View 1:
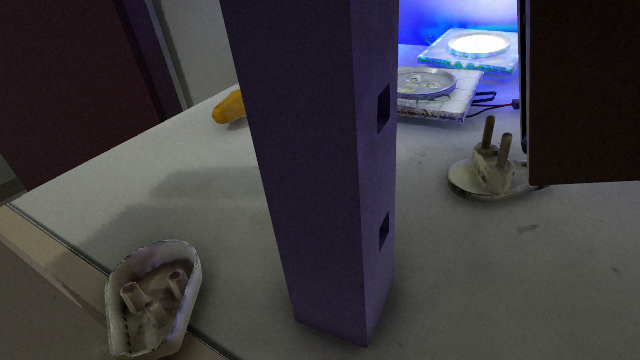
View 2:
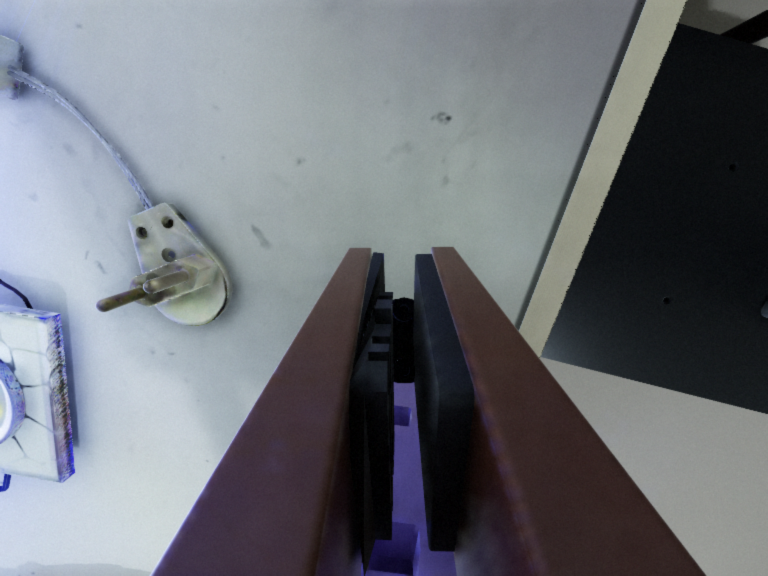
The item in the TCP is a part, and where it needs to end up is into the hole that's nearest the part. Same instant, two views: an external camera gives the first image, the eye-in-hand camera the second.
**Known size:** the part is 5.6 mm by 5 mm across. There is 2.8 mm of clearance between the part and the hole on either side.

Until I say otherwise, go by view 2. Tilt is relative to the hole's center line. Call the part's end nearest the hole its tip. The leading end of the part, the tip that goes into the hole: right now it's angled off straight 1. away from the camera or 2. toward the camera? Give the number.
2
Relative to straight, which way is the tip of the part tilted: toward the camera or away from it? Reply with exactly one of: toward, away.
toward
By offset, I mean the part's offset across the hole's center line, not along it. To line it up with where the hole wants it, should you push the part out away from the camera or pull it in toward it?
Pull in
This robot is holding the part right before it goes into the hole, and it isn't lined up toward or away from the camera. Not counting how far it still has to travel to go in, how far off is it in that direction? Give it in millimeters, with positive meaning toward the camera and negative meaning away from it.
-5.1 mm
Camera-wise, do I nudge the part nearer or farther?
nearer
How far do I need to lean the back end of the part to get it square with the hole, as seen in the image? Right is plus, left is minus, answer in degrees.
10°
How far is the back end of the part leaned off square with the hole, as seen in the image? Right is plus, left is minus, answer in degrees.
-10°
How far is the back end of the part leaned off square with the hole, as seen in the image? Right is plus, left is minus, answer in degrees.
-10°
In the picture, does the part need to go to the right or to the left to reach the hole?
It needs to go to the right.
